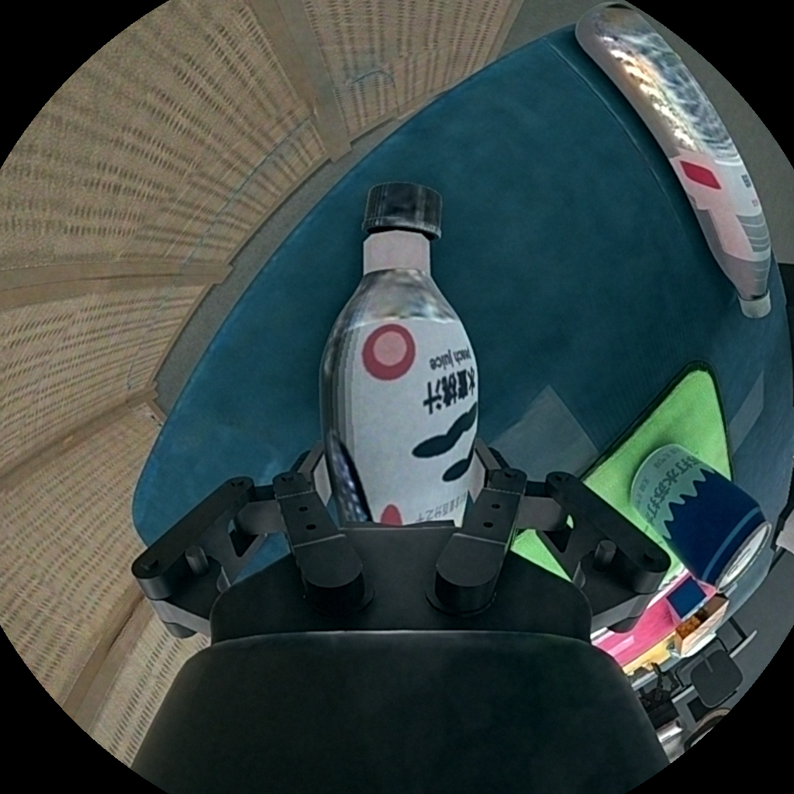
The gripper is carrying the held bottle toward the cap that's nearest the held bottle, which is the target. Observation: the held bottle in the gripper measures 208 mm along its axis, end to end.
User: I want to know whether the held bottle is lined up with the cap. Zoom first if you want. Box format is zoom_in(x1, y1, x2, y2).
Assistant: zoom_in(210, 150, 530, 470)
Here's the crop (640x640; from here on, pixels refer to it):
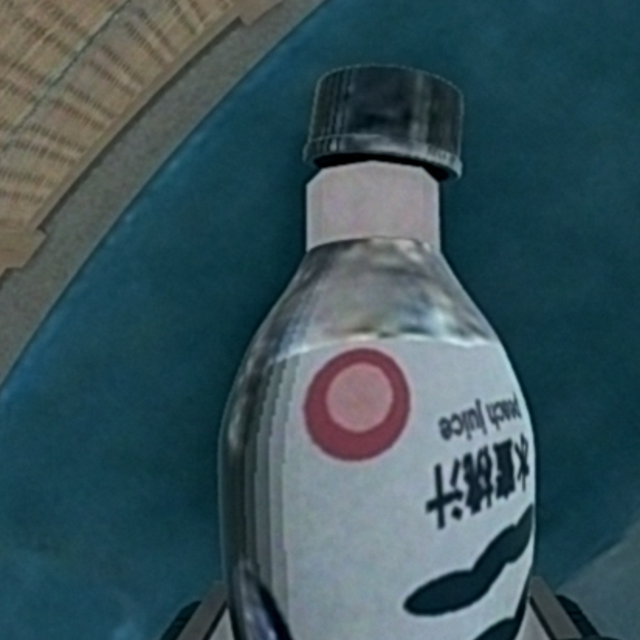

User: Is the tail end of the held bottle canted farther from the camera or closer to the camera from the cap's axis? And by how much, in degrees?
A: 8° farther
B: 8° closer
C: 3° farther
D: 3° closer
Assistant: B

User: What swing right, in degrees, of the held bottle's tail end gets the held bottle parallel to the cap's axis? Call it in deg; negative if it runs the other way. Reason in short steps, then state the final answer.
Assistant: Leading end at [372, 182]
50 mm back along its center line: [376, 410]
If it were straight, that would be at [348, 406]
The difference has a component of 27.1 px right
At about 4.6 px/mm, that's 27.1 / 4.6 = 5.9 mm
Its tail end leans asin(5.9 / 50) = 7° that way, so its leading end points left
=> -7

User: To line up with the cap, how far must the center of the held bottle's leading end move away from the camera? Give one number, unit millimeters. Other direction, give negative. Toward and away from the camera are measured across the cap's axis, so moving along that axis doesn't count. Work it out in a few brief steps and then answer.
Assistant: Leading end at [372, 182], cap at [381, 168]
Gap along the axis ≈ 3.1 mm
Pushed straight in, it lands at [373, 169]
Its miss has a component of 1.4 px farther from the camera
Scale that way ≈ 0.92 px/mm
Offset = 1.4 / 0.92 = 1.5 mm
=> -1.5

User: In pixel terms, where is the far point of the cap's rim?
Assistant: [379, 181]

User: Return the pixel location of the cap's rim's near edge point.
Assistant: [383, 153]

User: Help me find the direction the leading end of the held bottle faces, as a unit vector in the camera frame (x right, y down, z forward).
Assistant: [-0.02, -0.98, -0.18]
